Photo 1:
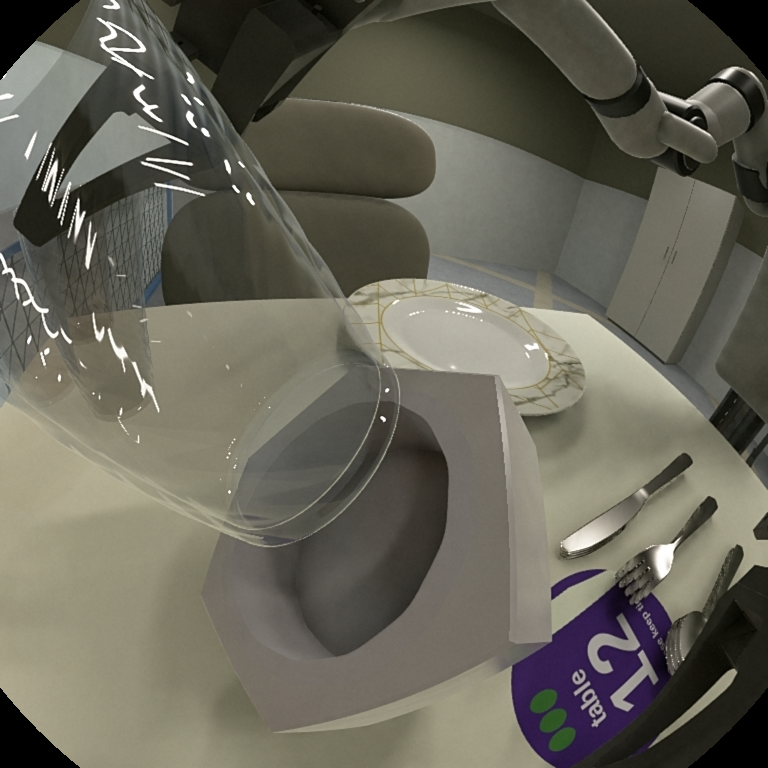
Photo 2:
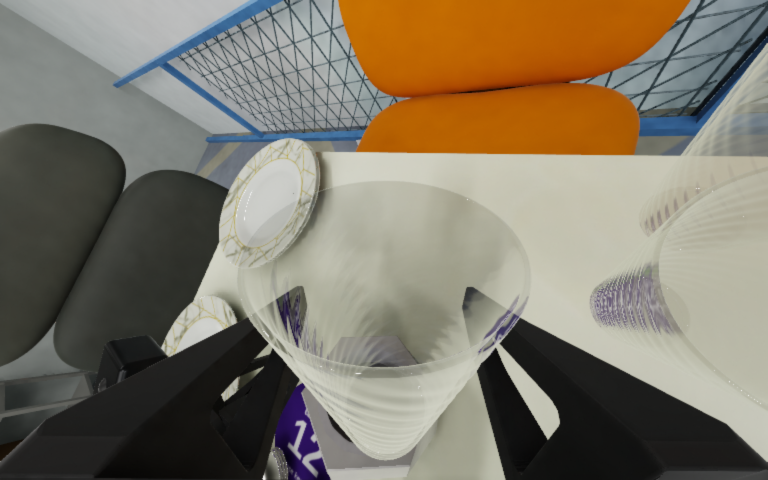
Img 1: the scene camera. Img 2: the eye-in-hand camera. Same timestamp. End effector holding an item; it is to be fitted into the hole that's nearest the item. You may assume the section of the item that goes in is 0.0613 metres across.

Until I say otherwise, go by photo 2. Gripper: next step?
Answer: Move the item 12.1 mm left and 13.3 mm away from the camera. Then slide it straight in.
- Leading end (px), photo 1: (303, 440)
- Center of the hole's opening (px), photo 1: (316, 516)
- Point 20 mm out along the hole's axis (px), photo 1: (247, 473)
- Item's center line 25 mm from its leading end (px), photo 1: (228, 375)
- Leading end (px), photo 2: (385, 405)
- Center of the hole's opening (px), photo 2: (369, 389)
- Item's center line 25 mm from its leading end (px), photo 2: (385, 391)
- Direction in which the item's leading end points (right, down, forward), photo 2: [0.01, 0.79, 0.61]
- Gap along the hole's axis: 7.3 mm
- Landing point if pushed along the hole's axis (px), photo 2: (385, 409)
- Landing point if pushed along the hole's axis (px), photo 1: (322, 455)

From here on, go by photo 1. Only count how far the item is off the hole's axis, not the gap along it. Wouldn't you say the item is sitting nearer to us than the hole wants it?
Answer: No

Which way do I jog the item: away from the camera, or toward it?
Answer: toward

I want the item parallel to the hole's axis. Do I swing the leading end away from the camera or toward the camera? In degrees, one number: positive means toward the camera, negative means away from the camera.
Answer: 1
